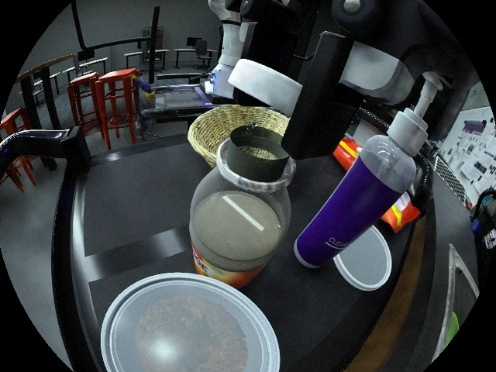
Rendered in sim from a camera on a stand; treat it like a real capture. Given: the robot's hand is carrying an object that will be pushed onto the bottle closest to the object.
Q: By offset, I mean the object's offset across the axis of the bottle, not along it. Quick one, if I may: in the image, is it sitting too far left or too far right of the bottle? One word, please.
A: left

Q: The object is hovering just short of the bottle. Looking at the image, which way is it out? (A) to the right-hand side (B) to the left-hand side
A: B

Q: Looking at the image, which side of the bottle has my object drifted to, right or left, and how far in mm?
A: Left, 0.7 mm

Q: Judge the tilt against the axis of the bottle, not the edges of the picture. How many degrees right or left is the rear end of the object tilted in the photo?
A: 12° right.

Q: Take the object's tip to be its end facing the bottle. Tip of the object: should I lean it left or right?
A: Right.

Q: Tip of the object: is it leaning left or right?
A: Left.

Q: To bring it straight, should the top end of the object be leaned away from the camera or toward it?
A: Lean it 10 degrees toward the camera.

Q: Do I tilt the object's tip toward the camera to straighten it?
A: No.

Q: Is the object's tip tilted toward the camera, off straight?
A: Yes.
